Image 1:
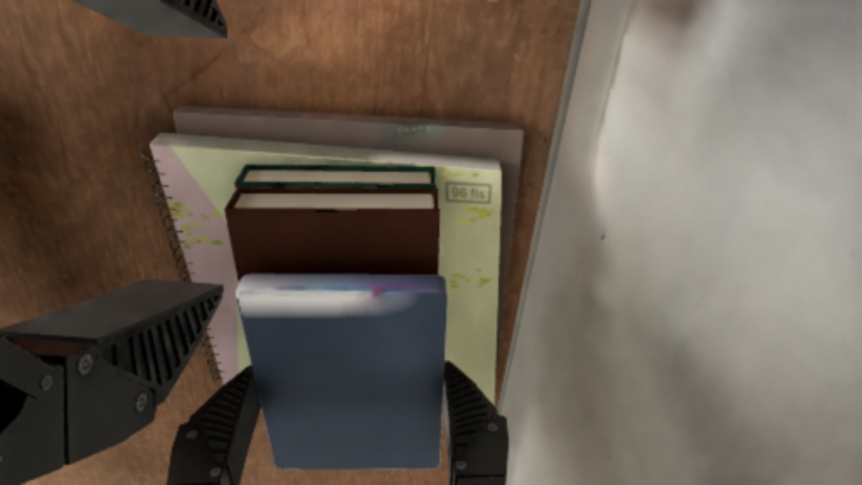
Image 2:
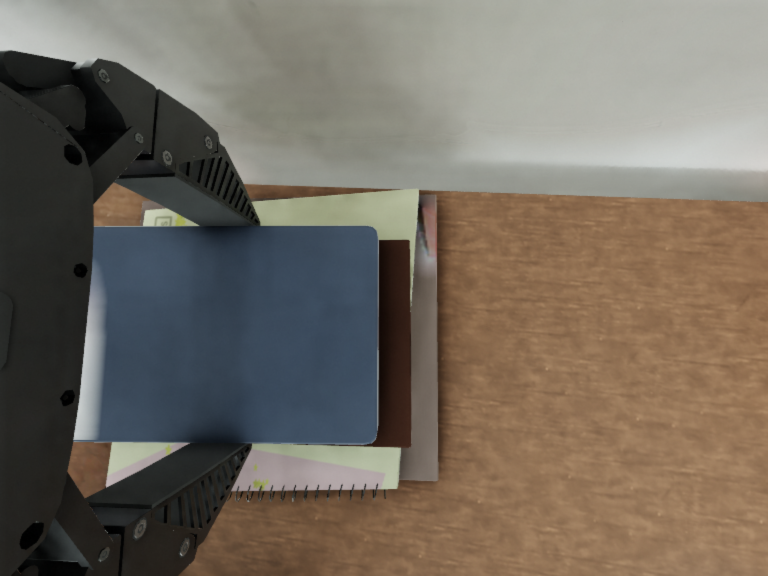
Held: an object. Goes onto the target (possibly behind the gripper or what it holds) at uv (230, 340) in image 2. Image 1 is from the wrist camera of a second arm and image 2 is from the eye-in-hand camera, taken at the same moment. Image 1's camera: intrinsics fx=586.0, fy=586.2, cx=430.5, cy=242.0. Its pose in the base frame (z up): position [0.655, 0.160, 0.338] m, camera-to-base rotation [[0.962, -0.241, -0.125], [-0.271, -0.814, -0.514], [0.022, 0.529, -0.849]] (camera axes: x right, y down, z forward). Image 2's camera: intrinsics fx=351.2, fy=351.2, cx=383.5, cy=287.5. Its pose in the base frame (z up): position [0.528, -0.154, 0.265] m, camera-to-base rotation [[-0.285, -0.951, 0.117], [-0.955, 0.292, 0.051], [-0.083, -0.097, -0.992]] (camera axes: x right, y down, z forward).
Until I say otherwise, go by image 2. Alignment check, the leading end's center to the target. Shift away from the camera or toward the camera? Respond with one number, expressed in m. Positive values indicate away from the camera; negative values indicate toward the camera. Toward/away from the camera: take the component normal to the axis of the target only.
0.0066
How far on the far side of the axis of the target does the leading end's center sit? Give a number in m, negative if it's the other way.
-0.0066
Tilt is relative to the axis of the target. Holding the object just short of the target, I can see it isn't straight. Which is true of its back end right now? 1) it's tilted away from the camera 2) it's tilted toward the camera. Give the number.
2
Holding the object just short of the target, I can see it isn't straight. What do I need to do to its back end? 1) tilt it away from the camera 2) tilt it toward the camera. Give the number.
1
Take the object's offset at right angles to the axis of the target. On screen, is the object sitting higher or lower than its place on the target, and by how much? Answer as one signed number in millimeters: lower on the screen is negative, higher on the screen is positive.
+4.8 mm
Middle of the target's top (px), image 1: [344, 355]
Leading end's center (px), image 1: [352, 374]
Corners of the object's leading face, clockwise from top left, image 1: [239, 272], [447, 273], [439, 452], [278, 452]
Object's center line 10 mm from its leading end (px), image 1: [351, 387]
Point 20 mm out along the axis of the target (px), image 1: [340, 379]
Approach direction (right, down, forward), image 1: [-0.02, -0.53, 0.85]
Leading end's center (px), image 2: [233, 330]
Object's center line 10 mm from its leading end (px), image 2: [224, 331]
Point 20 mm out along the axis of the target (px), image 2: [209, 342]
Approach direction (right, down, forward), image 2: [0.08, 0.10, 0.99]
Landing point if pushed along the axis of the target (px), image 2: [242, 330]
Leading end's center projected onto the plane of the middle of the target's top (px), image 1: [354, 363]
